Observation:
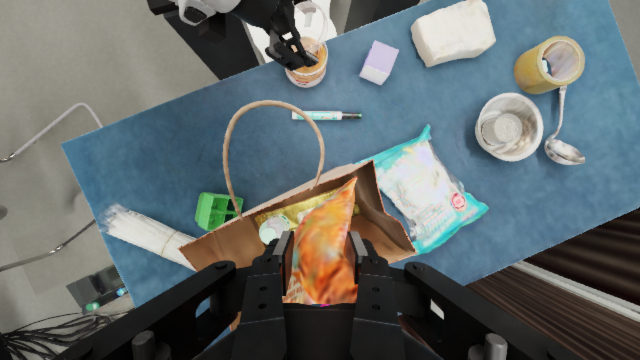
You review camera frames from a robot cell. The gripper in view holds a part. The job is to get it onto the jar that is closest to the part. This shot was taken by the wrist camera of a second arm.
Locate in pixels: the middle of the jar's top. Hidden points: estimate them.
(305, 51)

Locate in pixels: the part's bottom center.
(305, 32)

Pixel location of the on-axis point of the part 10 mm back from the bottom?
(302, 29)

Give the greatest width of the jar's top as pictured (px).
46

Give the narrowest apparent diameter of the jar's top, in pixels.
44

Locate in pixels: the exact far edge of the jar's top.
(305, 29)

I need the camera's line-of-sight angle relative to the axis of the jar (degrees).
28.2

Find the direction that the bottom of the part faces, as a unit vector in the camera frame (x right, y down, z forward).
[0.41, -0.02, 0.91]

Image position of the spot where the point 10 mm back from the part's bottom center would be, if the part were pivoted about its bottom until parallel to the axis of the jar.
(305, 28)

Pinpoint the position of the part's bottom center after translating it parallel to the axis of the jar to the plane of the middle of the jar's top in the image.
(305, 40)

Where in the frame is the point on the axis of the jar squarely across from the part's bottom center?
(305, 44)

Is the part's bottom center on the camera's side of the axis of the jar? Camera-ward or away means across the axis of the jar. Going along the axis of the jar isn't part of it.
no

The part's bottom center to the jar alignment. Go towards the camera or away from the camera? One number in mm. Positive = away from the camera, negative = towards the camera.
-20.6

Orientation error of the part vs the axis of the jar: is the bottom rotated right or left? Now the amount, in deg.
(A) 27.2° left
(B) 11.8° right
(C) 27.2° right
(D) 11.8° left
C

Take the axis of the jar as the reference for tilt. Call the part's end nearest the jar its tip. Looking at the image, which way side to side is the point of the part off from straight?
Right
